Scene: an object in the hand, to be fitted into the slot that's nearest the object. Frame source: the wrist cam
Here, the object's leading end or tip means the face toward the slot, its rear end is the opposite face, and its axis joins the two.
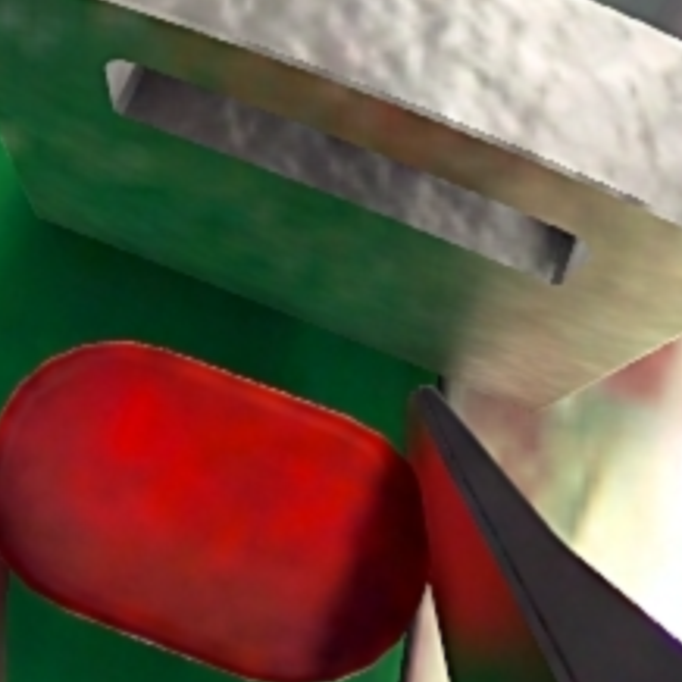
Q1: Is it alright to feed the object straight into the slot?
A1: Not yet. Shift the object 18 mm toward the camera. Then slide it straight in.
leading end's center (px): (254, 387)
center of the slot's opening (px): (344, 171)
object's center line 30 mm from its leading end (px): (169, 615)
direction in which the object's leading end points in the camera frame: [0.35, -0.92, 0.17]
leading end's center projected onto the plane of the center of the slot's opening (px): (322, 219)
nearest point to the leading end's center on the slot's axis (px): (267, 361)
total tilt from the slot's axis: 1 deg
